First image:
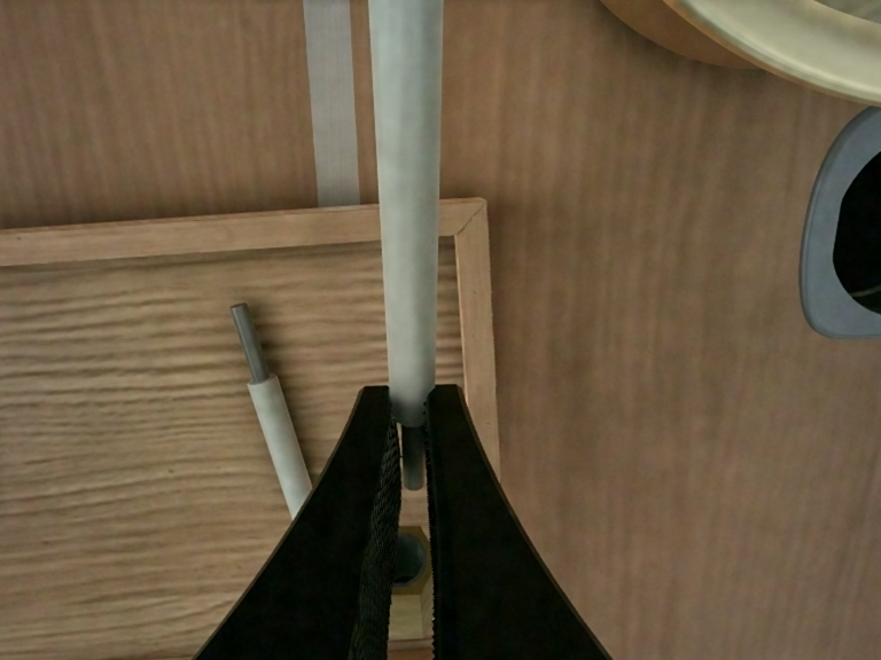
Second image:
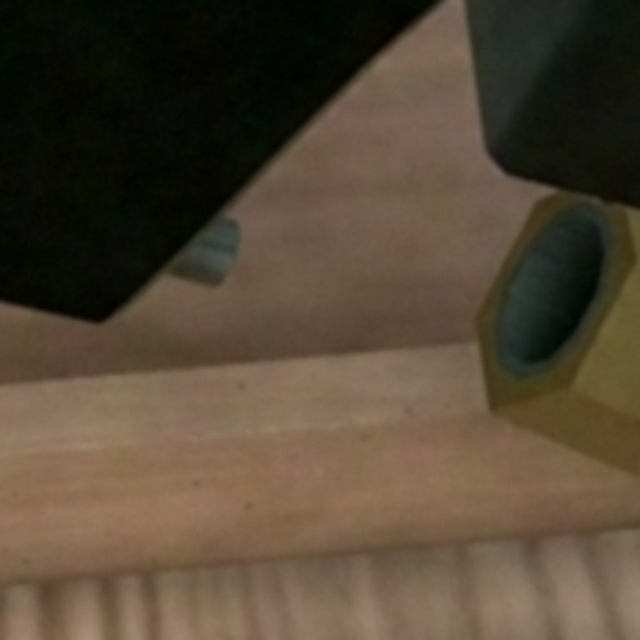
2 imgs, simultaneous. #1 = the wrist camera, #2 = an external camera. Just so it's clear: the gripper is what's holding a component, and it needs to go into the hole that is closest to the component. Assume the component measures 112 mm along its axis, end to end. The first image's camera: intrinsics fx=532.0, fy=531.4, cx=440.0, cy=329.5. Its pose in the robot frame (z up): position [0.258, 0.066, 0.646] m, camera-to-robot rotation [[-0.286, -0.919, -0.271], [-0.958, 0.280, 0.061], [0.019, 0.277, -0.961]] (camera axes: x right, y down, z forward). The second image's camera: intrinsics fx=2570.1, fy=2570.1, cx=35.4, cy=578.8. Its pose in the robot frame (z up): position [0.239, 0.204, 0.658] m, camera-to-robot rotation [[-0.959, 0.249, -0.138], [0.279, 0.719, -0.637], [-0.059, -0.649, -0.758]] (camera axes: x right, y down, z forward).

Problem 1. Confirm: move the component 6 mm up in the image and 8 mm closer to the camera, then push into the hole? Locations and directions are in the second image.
No. Tilt the component's back end 7 degrees up in the image and 6 degrees closer to the camera, pivoting on its leading end. Then make that move, and guide it straight in.
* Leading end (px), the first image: (414,482)
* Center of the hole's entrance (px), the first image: (400,559)
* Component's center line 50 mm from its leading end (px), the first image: (410,286)
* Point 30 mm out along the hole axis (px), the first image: (393,503)
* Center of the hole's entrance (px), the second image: (552,290)
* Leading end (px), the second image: (228,254)
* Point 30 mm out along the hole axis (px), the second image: (143,106)
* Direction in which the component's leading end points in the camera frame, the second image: [0.94, 0.23, 0.24]
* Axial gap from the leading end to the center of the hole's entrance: 18 mm
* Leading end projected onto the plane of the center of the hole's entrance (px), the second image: (453,351)
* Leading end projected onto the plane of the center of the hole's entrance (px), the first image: (416,515)
